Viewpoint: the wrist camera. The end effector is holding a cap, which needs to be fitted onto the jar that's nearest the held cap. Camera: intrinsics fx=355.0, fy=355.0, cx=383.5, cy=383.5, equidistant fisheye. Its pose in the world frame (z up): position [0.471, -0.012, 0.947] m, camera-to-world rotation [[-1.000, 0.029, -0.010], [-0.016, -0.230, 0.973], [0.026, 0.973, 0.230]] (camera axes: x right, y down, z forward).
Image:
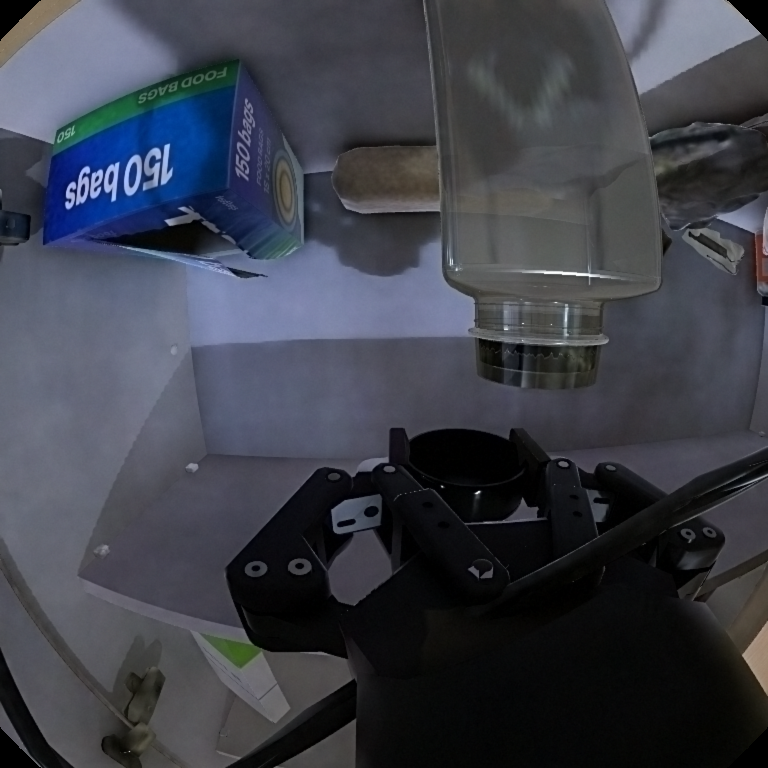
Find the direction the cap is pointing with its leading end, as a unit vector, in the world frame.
[-0.04, -0.05, -1.00]
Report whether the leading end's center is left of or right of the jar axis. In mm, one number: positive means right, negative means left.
-26.9
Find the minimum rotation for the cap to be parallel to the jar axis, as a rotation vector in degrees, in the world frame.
[3, -2, 0]
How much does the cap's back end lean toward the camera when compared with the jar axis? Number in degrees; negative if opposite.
-1.8
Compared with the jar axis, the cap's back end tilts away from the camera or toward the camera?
Away
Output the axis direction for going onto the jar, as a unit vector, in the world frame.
[0.00, 0.00, -1.00]
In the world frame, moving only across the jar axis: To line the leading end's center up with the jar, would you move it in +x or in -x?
-x
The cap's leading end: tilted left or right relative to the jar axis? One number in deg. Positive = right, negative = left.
3.2
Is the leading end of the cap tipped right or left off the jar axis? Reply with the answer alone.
Right
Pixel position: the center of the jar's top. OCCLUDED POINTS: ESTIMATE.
[536, 374]
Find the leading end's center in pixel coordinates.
[466, 452]
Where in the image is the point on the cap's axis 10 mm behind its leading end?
[463, 473]
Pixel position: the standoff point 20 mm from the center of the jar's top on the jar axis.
[532, 422]
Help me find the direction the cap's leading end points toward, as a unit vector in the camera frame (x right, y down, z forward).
[0.02, -0.96, -0.28]
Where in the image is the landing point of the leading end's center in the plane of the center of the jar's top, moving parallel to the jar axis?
[469, 372]
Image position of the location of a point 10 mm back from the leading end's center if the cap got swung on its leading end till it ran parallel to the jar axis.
[464, 473]
